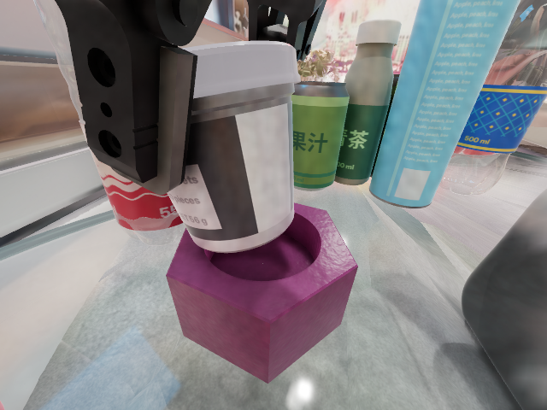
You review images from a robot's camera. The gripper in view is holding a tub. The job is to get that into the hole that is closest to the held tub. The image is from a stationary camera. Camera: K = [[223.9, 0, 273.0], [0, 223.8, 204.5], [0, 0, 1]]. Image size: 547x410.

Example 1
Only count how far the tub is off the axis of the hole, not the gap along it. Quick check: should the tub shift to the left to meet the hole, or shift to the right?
It should shift to the right.
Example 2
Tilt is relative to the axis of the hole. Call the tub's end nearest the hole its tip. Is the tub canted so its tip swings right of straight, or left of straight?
Right
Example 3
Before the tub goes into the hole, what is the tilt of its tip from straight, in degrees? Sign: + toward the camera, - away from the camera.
+4°
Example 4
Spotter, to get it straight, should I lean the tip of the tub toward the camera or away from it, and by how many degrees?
Away from the camera, 4°
